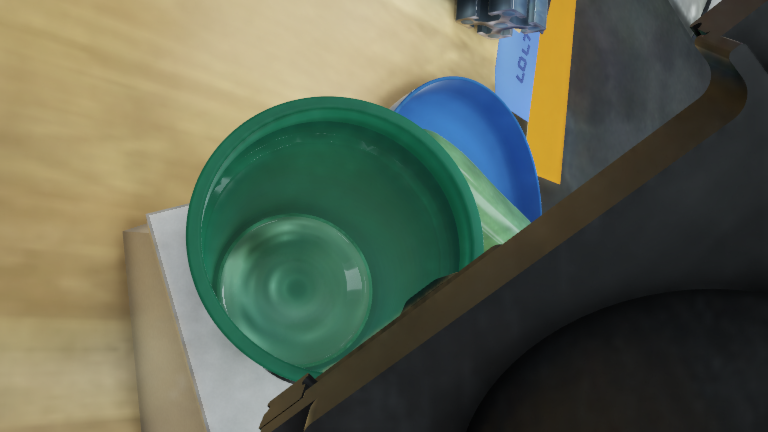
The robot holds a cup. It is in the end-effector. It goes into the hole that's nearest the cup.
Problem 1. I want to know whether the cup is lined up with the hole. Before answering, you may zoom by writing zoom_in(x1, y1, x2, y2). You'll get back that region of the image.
zoom_in(120, 92, 460, 432)
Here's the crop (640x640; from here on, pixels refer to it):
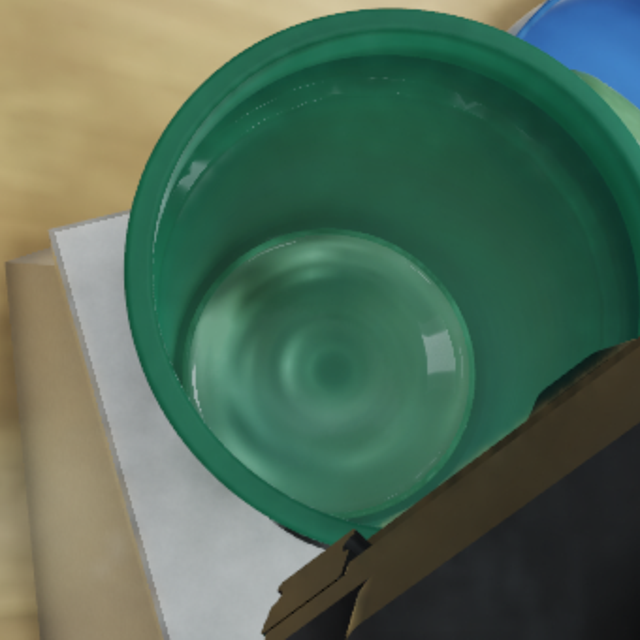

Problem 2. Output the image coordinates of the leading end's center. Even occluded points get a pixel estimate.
(332, 371)

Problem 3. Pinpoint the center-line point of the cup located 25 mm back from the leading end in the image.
(353, 345)

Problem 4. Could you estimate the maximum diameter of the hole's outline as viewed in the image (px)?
322

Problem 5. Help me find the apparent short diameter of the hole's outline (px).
315

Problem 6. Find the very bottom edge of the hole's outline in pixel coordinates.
(371, 557)

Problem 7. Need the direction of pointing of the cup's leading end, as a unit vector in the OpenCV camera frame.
[-0.26, 0.27, 0.93]

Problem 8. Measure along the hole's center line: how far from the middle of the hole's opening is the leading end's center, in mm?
Unclear from nearly end-on: roughly 0 to 15 mm. A look from the side would settle it.

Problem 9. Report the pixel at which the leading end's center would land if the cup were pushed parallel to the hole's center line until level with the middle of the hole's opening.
(331, 372)

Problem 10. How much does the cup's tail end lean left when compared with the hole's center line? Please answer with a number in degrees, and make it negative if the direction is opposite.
1

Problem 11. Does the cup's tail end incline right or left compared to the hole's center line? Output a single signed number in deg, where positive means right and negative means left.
-1

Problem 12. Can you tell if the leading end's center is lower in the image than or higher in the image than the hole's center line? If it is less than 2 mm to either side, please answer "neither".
Higher

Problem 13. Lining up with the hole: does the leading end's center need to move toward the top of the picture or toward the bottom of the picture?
Down

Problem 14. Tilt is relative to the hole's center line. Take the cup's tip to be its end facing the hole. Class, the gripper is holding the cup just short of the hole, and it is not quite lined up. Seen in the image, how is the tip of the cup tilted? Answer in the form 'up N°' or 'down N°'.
down 2°

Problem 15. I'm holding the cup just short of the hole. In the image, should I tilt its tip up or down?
Up
